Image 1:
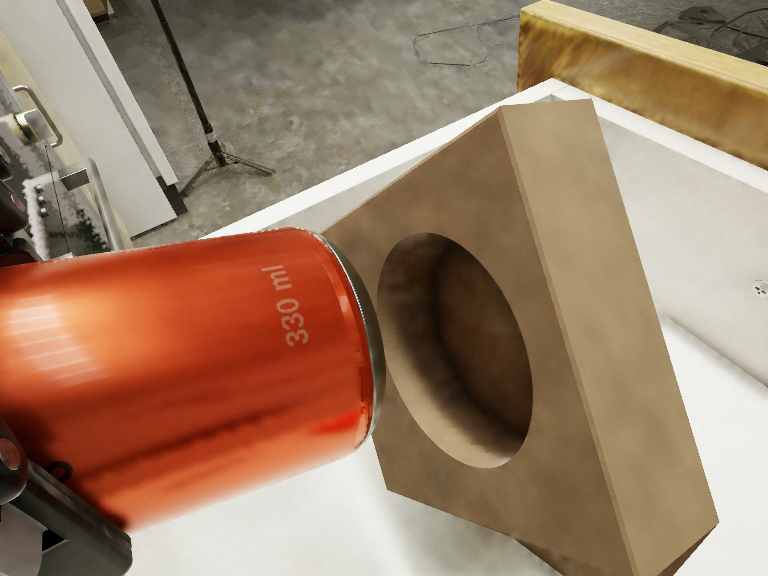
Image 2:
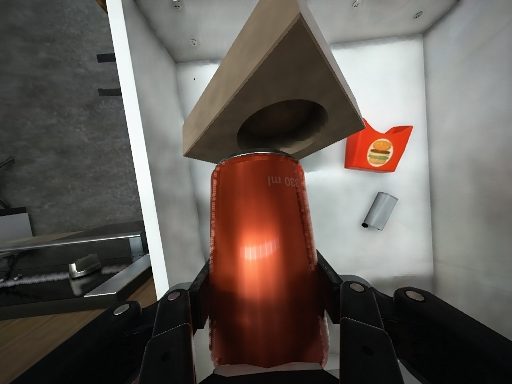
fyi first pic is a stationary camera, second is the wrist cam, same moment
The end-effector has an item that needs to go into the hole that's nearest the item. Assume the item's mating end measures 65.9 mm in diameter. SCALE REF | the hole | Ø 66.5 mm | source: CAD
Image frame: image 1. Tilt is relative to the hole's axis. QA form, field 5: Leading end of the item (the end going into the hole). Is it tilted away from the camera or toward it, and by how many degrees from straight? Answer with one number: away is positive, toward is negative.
-2°

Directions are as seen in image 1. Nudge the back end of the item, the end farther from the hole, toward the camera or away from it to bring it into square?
Toward the camera

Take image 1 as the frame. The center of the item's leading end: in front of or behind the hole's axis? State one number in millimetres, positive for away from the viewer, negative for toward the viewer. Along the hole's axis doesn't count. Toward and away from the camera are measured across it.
17.3

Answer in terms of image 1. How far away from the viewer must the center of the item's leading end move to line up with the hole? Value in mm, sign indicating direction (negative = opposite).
-17.3

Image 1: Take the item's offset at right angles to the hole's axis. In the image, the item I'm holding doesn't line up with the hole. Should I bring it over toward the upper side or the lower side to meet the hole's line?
lower

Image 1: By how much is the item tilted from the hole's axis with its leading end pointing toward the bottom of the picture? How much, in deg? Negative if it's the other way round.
3

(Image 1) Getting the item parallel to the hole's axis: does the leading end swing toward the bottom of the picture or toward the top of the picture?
Up

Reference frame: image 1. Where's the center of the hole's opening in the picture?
(440, 350)

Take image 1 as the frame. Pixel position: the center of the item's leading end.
(343, 334)

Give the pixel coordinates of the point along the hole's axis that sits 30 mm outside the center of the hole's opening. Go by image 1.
(345, 385)

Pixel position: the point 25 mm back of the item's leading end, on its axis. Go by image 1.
(258, 355)

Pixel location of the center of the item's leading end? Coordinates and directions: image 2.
(256, 165)

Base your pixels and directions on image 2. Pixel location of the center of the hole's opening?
(280, 136)

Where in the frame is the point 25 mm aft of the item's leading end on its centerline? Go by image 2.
(258, 198)

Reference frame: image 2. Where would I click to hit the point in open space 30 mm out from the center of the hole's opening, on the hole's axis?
(288, 173)

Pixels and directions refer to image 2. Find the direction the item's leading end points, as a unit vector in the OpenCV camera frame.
[-0.07, -0.97, 0.25]

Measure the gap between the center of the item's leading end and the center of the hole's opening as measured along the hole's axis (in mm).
18.7

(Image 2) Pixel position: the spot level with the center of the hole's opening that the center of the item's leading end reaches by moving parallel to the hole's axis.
(253, 144)

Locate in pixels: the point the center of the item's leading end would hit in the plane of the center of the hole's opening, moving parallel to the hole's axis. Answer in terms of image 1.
(396, 317)
